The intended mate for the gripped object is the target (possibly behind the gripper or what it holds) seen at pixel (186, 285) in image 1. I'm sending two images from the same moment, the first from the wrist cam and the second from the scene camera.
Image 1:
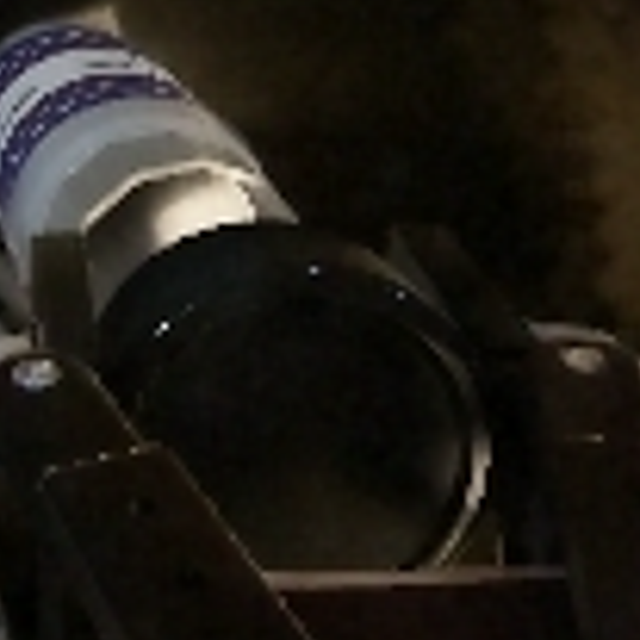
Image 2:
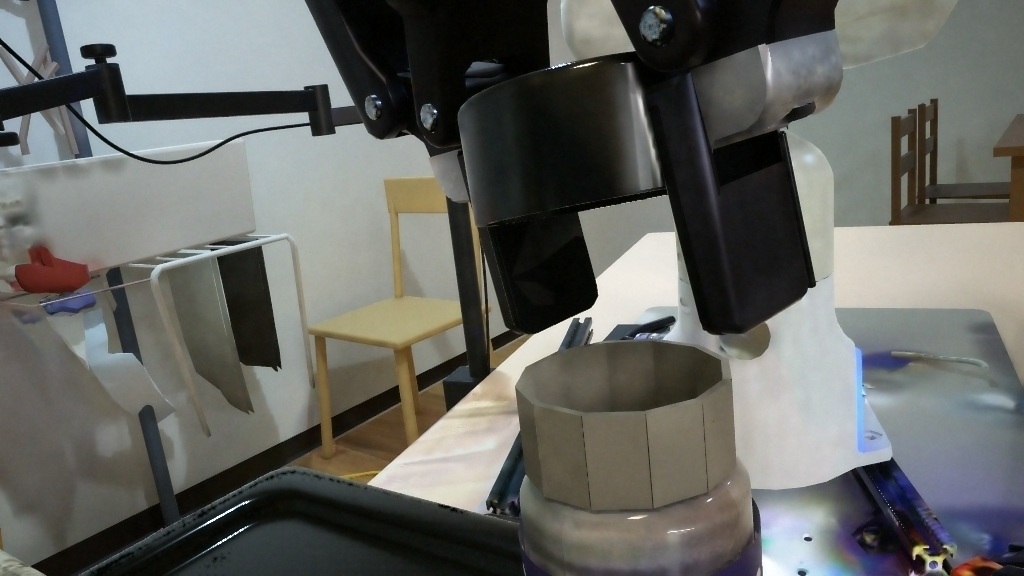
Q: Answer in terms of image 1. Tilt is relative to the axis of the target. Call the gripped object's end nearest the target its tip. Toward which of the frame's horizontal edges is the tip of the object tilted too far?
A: Toward the bottom edge

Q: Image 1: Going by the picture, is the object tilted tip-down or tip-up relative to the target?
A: tip-down

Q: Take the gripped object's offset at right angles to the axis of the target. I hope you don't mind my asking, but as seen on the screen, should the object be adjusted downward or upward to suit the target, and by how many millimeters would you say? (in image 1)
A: Upward, 1.9 mm

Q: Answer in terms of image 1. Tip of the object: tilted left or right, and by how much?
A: Right by 8.1°

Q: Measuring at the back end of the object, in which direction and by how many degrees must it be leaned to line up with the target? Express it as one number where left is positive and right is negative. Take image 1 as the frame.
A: -8.1°

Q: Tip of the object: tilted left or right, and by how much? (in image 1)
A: Right by 8.1°
